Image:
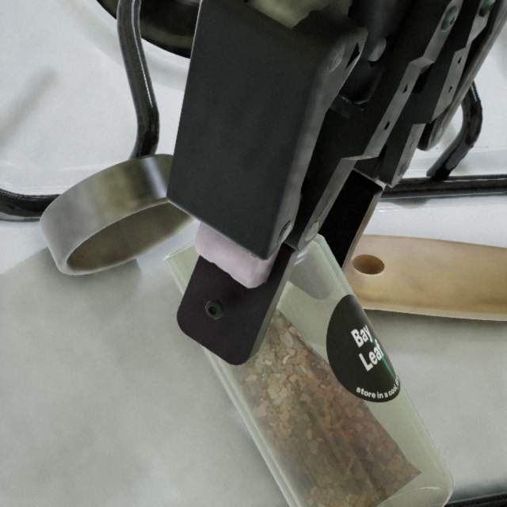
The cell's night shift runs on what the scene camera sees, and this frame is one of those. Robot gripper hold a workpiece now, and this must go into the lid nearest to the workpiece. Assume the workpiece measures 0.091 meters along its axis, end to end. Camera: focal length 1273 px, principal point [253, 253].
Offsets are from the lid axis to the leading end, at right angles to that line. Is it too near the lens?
Yes
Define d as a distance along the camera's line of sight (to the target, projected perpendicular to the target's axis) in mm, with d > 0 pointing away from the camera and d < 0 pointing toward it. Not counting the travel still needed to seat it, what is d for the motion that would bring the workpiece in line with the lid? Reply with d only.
11.1
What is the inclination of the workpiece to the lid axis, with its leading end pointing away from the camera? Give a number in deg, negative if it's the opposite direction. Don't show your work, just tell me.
-17.0
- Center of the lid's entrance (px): [132, 237]
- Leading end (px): [225, 224]
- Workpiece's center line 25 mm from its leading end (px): [271, 307]
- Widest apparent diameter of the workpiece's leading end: 143 px
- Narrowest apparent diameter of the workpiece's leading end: 6 px
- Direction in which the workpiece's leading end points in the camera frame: [-0.48, -0.87, -0.07]
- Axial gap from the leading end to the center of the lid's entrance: 11.3 mm
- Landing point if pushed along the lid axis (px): [207, 187]
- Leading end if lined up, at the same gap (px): [149, 273]
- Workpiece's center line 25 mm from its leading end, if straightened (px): [267, 307]
